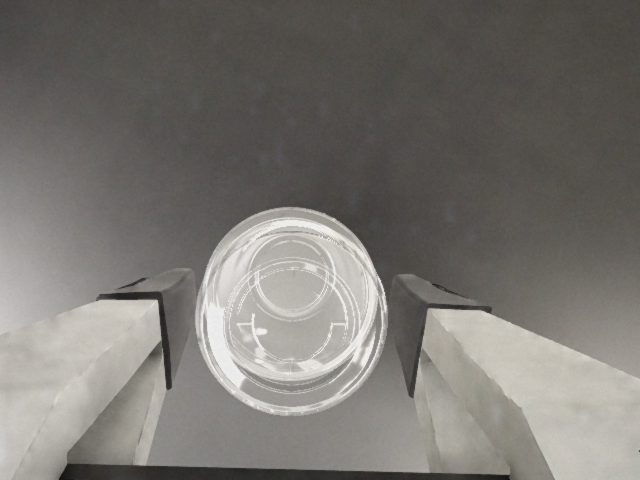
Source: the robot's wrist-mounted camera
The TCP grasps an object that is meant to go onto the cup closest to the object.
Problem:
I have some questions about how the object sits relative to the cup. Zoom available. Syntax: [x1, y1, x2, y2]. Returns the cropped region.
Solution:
[150, 130, 500, 480]
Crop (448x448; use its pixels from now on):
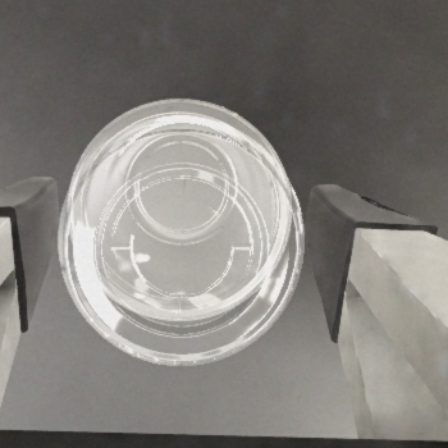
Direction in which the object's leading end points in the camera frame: [-0.03, -0.07, 1.00]
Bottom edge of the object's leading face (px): [182, 365]

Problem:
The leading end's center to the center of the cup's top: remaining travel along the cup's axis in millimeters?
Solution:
Can't tell exactly when looking along the axis: probably 0 to 12 mm. A look from the side would settle it.

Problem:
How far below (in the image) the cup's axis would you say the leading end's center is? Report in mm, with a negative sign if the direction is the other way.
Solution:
+5

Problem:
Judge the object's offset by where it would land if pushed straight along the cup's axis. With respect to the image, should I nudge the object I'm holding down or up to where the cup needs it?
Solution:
up
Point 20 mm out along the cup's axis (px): [178, 231]
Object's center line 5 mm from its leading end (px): [181, 246]
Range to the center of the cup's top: 17.2 cm
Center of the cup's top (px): [179, 212]
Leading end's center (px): [181, 241]

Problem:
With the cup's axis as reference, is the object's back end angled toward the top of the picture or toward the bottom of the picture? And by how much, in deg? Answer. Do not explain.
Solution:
1.0° up

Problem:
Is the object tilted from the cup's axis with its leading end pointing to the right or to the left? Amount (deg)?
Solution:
0.1° left
